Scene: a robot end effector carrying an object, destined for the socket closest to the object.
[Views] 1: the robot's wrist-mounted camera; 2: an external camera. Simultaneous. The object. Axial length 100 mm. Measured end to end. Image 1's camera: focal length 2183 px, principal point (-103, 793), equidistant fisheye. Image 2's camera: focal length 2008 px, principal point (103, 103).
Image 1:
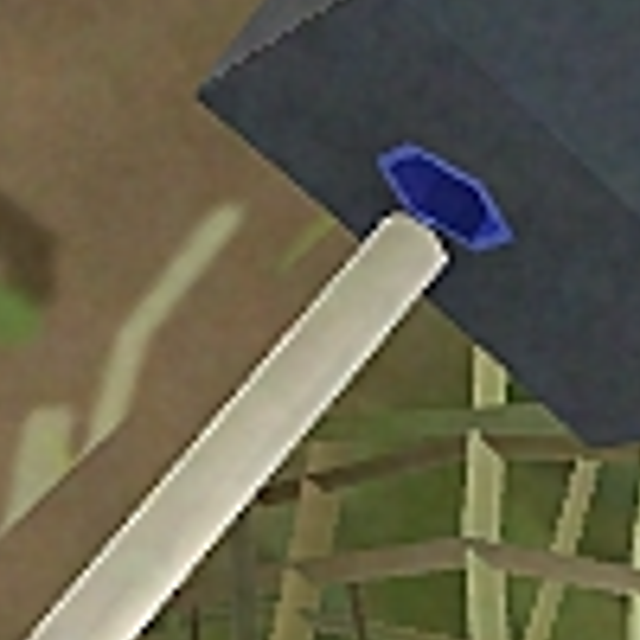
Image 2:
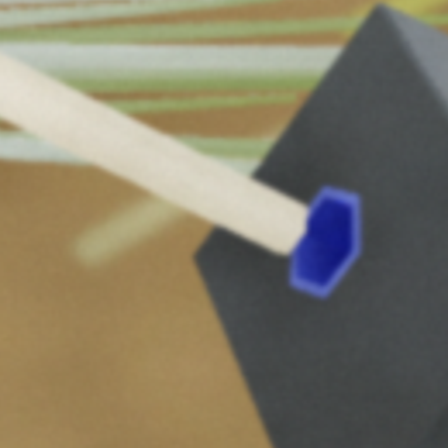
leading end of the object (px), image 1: (415, 239)
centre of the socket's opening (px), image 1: (444, 198)
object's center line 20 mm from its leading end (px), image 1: (224, 467)
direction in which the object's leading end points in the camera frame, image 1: [0.64, -0.75, 0.14]
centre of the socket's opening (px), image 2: (324, 241)
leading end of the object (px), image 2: (290, 229)
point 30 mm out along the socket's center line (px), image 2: (11, 115)
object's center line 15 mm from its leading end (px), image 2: (137, 153)
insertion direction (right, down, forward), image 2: [0.83, 0.34, 0.45]
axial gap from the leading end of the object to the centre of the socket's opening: 3.5 mm
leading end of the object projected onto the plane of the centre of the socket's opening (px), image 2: (324, 242)
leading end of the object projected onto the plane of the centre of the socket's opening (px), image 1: (444, 199)

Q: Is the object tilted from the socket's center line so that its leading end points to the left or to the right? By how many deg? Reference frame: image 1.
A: right, 4.6°

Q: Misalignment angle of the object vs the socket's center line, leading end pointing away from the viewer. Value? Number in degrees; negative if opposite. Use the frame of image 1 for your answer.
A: 3.2

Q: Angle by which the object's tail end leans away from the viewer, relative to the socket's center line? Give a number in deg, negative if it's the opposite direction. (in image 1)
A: -3.2

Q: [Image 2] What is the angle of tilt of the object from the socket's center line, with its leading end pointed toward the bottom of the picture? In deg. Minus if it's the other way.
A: 3.9

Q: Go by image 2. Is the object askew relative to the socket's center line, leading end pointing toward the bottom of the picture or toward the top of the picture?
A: down
